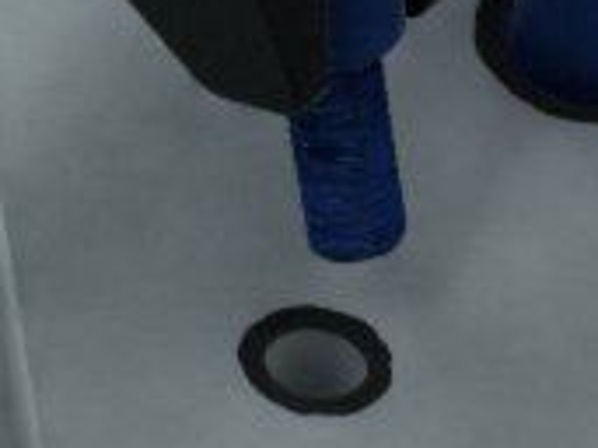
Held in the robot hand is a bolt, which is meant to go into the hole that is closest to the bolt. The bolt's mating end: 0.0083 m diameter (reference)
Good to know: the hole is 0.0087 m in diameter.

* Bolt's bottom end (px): (358, 237)
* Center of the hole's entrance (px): (316, 360)
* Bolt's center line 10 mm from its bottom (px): (343, 138)
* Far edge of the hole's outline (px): (323, 323)
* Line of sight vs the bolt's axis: 54°
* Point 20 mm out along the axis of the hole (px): (347, 193)
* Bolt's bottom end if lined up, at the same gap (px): (333, 270)
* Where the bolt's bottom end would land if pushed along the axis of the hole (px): (340, 327)
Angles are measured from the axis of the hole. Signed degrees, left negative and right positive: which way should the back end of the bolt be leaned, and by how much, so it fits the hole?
+16°
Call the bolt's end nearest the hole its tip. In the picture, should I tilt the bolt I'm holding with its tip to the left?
Yes
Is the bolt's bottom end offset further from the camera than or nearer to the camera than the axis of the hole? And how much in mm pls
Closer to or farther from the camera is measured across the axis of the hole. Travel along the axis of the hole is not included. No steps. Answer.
4.3 mm further
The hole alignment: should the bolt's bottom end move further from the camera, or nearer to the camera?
Nearer
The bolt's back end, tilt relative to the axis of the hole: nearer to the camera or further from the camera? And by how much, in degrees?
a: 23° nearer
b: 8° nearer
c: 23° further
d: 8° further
d
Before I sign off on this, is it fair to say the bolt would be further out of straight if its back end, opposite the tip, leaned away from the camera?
Yes
